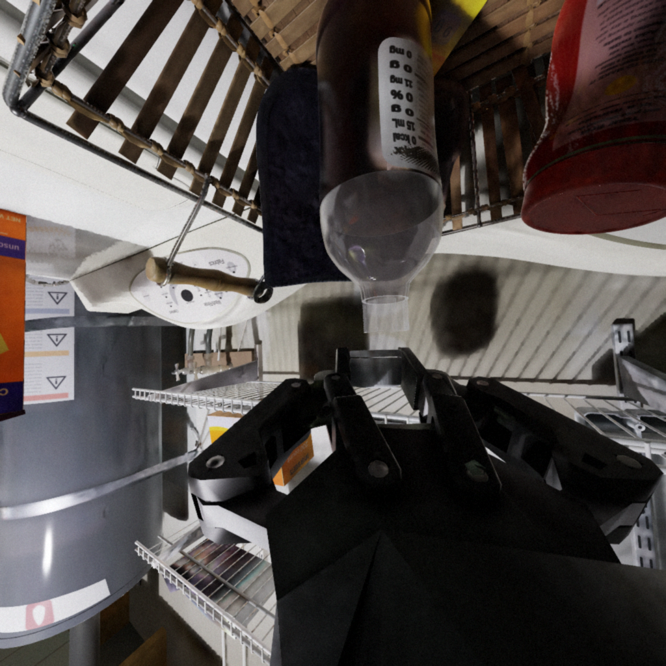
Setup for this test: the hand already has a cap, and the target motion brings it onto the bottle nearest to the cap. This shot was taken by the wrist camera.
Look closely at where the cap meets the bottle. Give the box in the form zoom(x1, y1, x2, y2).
zoom(320, 320, 420, 420)
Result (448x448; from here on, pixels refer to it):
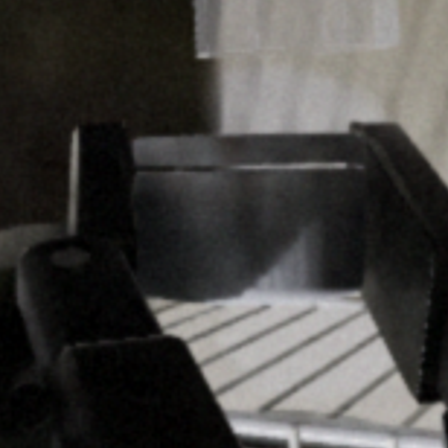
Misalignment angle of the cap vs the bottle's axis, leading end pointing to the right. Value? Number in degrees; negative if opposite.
+1
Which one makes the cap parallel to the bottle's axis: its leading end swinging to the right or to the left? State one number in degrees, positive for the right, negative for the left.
-1
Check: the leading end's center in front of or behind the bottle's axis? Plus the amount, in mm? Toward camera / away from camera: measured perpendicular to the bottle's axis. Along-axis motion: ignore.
Hard to tell from this view: probably between 0.0 mm and 28.0 mm behind. I'd look again from closer, or from another side.
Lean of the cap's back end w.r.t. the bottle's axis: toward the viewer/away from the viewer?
Toward
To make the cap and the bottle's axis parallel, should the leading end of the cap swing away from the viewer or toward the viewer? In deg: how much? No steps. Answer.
Toward, 2°
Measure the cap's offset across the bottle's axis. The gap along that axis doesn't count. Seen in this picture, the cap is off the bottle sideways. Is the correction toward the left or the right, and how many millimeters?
Toward the right, 6.6 mm
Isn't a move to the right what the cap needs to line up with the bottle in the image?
Yes
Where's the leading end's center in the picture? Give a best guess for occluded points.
(247, 136)
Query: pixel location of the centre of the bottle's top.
(294, 52)
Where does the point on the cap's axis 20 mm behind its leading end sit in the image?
(253, 287)
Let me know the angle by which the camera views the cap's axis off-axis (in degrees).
89°
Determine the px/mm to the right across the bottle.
7.9
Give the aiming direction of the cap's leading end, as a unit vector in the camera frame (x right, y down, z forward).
[-0.02, -1.00, 0.09]
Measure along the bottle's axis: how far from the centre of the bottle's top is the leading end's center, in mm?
10.7 mm
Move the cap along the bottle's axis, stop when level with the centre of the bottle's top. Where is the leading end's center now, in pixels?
(243, 56)
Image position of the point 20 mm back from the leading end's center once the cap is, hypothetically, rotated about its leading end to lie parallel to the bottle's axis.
(255, 286)
